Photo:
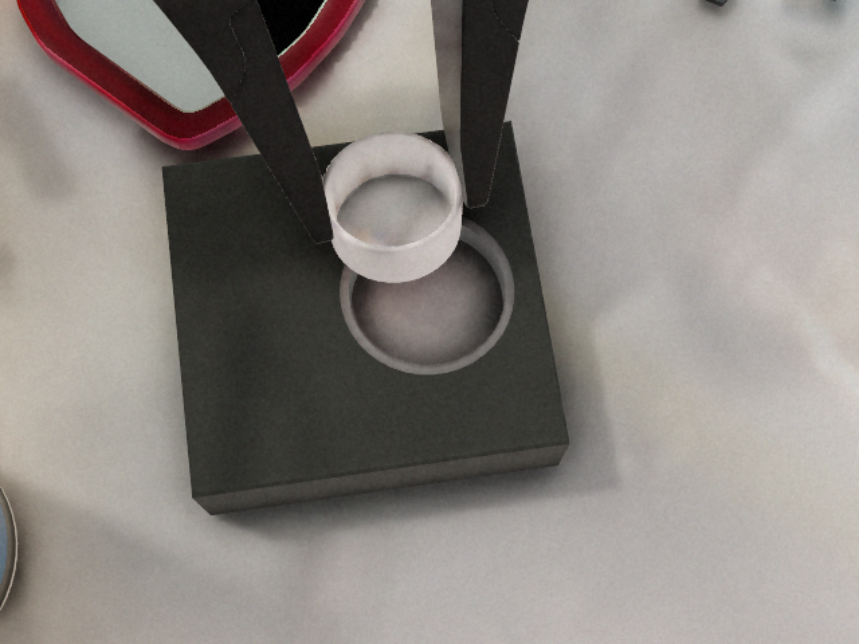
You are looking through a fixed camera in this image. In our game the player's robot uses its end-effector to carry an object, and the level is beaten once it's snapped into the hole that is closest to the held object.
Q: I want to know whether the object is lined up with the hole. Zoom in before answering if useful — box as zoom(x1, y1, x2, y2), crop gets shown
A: zoom(150, 120, 510, 480)
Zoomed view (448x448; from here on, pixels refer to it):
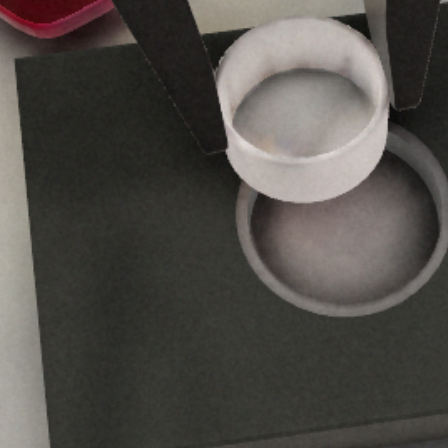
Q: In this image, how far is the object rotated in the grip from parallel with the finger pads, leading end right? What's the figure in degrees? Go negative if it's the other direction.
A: 1
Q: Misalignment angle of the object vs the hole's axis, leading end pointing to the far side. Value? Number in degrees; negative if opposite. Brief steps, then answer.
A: Leading end at (305, 134)
10 mm back along its center line: (301, 102)
If it were straight, that would be at (304, 111)
The difference has a component of 9.9 px to the far side
At about 5.76 px/mm, that's 9.9 / 5.76 = 1.7 mm
Its rear end leans asin(1.7 / 10) = 10° that way, so its leading end points to the near side
Final answer: -10
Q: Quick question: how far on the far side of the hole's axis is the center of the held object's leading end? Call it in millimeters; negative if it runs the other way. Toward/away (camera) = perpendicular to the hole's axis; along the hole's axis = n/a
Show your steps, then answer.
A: Leading end at (305, 134), hole at (344, 212)
Gap along the axis ≈ 6.9 mm
Pushed straight in, it lands at (306, 148)
Its miss has a component of 64.5 px to the far side
Scale that way ≈ 5.54 px/mm
Offset = 64.5 / 5.54 = 11.6 mm
Final answer: 11.6
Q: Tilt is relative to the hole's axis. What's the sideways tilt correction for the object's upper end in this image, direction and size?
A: Right, 2°
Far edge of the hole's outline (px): (341, 121)
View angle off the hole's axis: 18°
